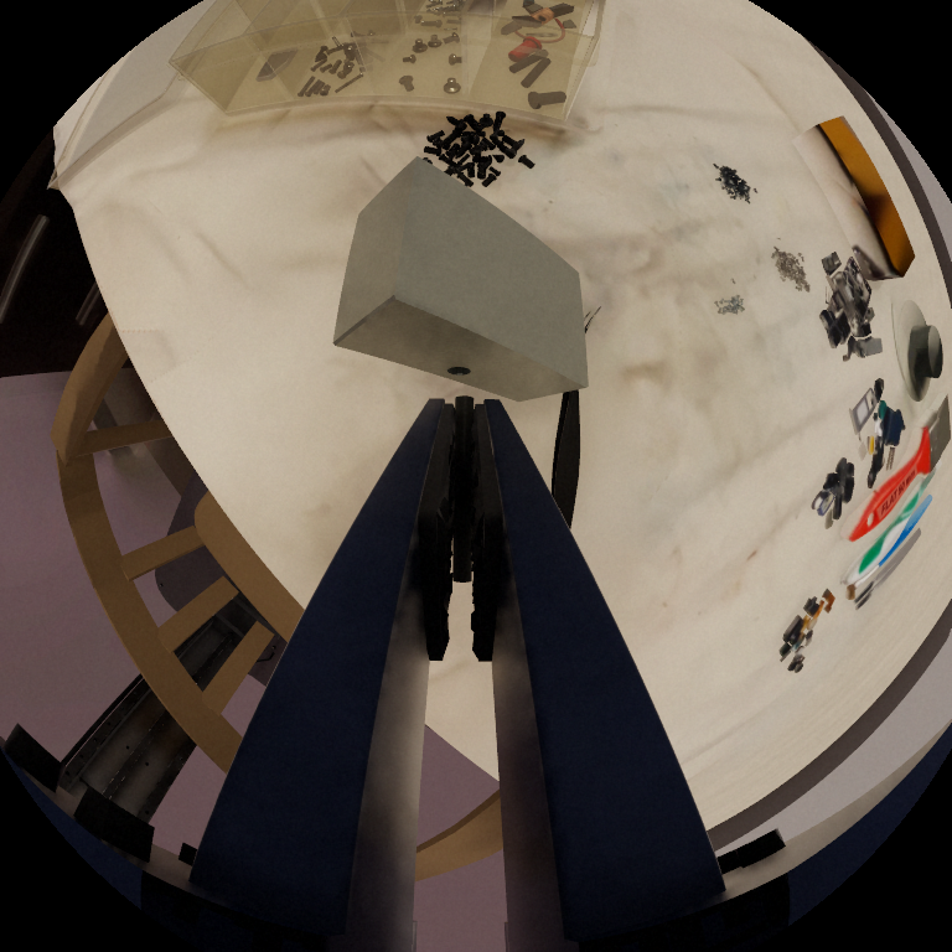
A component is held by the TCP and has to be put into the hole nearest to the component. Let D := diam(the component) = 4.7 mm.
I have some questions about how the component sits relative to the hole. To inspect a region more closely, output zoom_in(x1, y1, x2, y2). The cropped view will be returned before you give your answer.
zoom_in(380, 320, 590, 530)
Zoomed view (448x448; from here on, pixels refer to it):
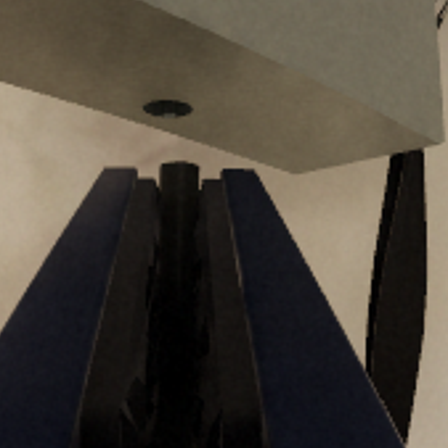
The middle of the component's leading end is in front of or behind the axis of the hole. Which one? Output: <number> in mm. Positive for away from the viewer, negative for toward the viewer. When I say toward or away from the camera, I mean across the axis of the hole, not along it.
4.1
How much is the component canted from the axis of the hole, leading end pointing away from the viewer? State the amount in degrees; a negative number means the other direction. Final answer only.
-1
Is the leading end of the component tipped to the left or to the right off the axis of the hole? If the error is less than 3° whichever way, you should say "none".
none
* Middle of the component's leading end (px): (179, 167)
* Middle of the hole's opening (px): (167, 109)
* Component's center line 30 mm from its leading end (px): (176, 424)
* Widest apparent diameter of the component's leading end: 40 px
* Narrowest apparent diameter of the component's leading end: 11 px
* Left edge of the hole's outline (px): (142, 108)
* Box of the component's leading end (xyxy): [159, 161, 199, 172]
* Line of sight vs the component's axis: 74°
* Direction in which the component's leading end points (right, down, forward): [0.01, -1.00, 0.08]
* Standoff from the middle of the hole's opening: 5.8 mm
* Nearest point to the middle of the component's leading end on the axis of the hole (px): (166, 156)
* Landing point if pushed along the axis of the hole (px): (181, 121)
